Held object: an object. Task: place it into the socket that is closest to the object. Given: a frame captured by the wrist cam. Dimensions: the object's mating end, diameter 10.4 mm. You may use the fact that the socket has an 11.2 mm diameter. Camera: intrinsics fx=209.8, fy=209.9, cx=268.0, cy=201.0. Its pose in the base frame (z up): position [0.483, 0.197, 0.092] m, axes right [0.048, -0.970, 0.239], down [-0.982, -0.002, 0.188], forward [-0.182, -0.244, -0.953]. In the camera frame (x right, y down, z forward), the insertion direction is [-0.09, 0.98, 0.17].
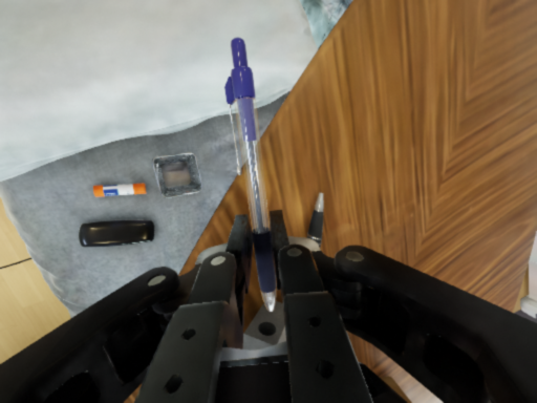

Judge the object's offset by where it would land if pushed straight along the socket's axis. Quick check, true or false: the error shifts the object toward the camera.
False
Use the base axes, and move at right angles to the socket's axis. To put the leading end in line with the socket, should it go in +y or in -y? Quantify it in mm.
+y, 2.0 mm
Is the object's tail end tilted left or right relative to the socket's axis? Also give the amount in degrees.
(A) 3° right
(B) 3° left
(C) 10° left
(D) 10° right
C
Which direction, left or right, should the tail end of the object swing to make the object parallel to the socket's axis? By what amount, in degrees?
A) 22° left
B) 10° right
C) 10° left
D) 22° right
B
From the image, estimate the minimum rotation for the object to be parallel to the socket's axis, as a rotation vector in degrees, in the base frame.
[0, 7, -13]
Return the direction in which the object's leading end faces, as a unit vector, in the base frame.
[-0.98, -0.18, -0.12]
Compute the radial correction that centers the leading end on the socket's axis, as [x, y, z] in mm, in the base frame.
[0.1, 2.0, 2.5]
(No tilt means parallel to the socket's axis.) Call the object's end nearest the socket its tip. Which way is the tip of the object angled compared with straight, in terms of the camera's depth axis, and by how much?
Away from the camera, 10°
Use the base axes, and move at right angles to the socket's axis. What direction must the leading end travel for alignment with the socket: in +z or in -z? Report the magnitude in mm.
+z, 2.5 mm
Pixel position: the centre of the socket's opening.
(267, 328)
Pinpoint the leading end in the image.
(270, 309)
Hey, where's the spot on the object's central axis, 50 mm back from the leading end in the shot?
(262, 239)
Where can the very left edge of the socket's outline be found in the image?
(258, 327)
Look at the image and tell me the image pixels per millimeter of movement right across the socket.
1.6
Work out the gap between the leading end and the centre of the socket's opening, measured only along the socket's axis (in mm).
11.3 mm
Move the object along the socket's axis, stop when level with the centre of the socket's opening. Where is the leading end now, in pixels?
(269, 325)
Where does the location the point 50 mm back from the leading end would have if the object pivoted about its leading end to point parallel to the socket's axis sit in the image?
(278, 233)
